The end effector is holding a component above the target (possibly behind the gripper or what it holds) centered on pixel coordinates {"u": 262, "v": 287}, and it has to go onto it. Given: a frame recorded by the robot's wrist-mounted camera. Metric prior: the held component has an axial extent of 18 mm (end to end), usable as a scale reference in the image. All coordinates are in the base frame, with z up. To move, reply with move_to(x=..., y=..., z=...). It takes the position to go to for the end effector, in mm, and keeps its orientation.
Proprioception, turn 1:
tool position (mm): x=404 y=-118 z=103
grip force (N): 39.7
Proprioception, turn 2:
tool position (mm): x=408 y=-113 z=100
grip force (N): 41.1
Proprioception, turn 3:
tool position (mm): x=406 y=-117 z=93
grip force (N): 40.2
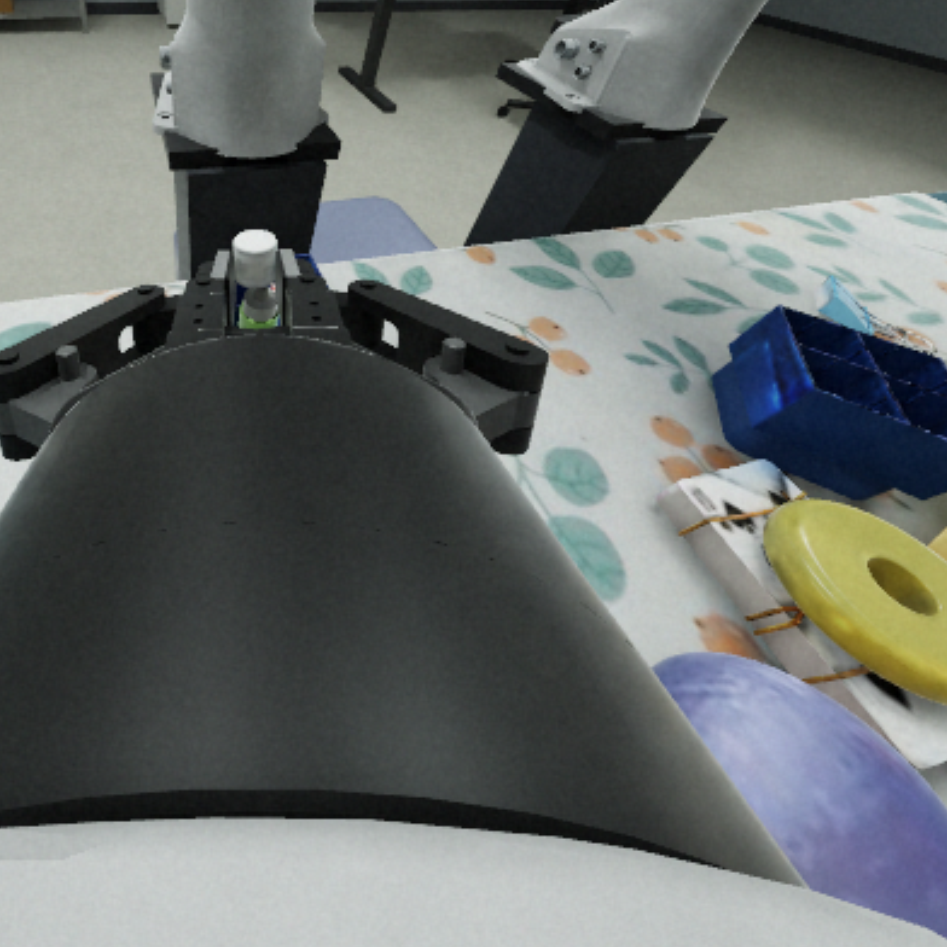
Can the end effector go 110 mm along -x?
move_to(x=296, y=-117, z=93)
